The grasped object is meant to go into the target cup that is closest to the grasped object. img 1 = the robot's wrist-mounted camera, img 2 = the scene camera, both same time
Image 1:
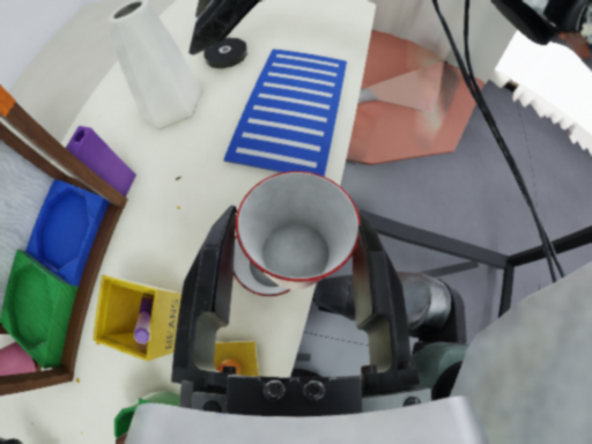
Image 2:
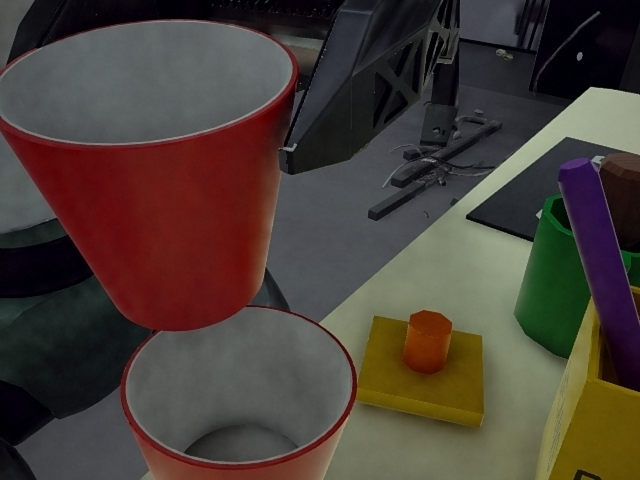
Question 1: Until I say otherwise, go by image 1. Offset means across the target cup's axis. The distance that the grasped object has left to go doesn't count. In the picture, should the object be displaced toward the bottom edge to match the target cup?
No

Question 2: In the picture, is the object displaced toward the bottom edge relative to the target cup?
Yes

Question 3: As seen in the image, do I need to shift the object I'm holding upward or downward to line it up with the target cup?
upward

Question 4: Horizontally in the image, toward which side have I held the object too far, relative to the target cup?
The right.

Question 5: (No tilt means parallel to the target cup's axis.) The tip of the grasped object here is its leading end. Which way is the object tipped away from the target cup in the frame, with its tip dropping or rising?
dropping

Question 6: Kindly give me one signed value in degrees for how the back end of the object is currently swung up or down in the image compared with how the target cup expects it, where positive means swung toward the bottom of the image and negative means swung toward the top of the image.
-11°

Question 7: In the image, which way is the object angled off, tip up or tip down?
Tip down
